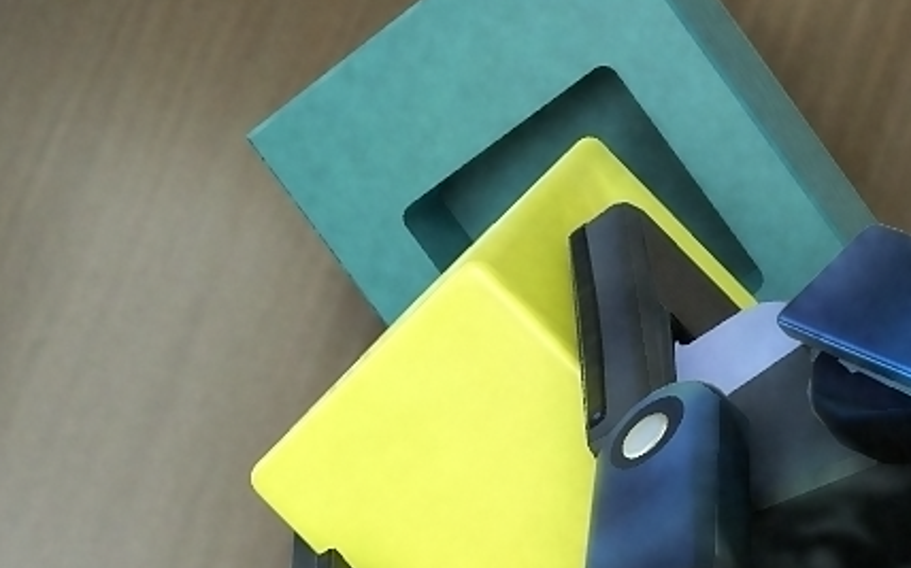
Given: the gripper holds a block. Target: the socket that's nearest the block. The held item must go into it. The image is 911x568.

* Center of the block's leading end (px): [591, 316]
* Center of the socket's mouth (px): [580, 248]
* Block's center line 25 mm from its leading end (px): [550, 382]
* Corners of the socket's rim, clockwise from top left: [396, 214], [607, 59], [769, 283], [554, 427]
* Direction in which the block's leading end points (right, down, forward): [0.22, -0.27, 0.94]
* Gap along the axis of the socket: 1.1 cm
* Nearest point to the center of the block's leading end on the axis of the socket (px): [562, 269]
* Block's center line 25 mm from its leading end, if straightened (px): [548, 378]
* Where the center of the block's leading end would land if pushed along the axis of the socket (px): [608, 293]
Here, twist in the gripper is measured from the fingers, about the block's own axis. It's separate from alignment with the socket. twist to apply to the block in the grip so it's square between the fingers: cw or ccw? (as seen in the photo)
cw
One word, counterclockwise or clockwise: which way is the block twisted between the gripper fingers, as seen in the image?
counterclockwise
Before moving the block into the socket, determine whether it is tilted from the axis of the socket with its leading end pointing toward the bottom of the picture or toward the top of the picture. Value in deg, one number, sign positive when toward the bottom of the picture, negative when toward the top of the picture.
-1
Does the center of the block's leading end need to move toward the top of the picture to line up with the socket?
Yes
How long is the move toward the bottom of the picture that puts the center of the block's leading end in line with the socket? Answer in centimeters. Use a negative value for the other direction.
-0.5
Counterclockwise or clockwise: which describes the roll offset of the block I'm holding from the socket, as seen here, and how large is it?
Counterclockwise, 8°.
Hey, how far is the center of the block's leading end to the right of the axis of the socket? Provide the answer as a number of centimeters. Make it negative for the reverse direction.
0.3
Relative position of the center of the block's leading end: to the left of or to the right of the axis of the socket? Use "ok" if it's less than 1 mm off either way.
Right
